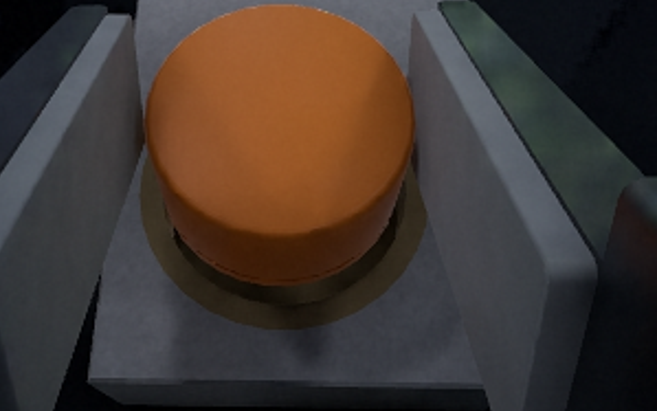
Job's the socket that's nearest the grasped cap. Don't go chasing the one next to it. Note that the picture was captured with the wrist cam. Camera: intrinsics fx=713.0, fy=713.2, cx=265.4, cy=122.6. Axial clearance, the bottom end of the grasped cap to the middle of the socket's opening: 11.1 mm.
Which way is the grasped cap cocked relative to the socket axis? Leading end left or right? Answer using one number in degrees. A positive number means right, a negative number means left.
-1

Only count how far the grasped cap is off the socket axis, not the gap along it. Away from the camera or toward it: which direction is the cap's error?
Toward the camera.

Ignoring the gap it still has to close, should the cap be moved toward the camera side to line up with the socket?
No
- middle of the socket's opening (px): [283, 183]
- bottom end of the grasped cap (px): [279, 171]
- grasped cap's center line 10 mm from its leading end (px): [279, 137]
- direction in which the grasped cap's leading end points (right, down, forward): [0.02, 0.48, 0.87]
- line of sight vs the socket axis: 24°
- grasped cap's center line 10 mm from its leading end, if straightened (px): [278, 138]
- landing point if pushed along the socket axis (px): [281, 202]
